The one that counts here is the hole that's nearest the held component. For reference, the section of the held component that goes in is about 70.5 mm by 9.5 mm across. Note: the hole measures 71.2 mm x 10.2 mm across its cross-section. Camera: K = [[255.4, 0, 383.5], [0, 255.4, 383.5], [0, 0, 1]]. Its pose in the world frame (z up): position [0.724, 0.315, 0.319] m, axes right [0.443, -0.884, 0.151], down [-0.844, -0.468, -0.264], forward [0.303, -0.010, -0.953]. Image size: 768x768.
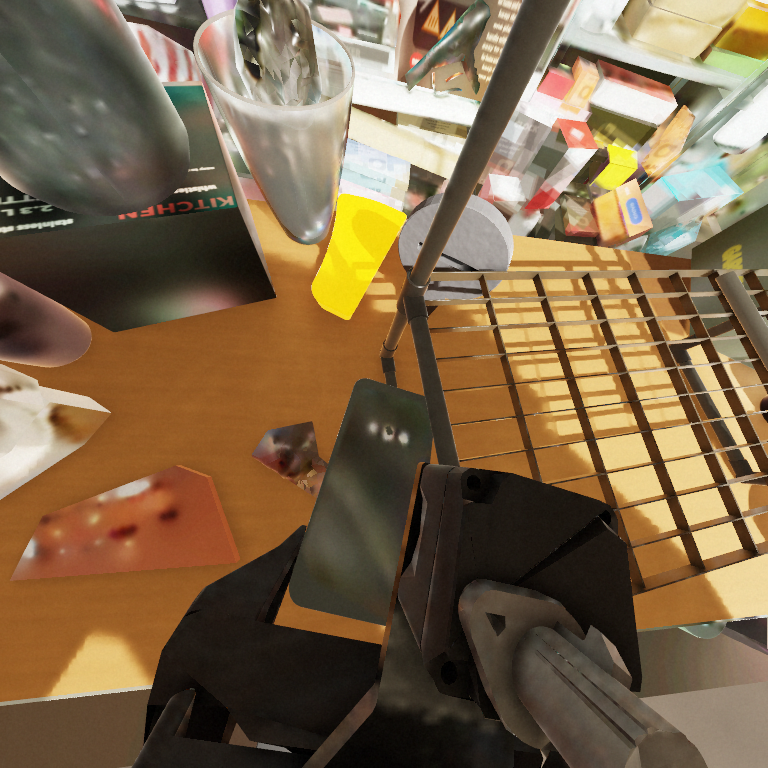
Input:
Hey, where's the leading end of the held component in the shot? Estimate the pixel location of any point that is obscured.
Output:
(396, 389)
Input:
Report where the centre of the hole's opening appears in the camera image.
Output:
(449, 260)
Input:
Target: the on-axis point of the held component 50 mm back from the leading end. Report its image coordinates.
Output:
(384, 445)
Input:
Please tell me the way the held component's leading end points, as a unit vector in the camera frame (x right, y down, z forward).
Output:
[0.21, -0.81, 0.55]
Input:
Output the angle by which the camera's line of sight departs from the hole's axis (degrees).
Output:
44°
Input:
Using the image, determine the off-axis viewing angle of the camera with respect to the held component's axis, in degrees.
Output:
57°
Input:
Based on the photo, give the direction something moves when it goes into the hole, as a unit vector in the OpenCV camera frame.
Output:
[0.39, -0.87, 0.30]
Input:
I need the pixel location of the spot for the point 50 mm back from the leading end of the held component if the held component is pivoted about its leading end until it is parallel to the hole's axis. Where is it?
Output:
(372, 445)
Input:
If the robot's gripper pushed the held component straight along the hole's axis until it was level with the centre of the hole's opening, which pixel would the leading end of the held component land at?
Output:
(452, 261)
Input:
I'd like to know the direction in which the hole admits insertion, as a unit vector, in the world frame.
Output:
[1.00, 0.05, 0.00]
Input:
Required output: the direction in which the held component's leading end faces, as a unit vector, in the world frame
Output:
[0.94, 0.19, -0.28]
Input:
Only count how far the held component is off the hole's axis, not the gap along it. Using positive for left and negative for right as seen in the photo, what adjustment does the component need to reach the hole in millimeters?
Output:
+3.2 mm
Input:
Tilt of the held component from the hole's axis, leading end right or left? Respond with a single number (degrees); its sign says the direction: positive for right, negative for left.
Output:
-9
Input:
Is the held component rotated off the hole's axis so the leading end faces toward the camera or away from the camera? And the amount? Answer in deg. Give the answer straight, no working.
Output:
Away, 16°
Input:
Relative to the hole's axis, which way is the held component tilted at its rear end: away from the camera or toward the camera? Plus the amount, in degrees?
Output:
Toward, 16°
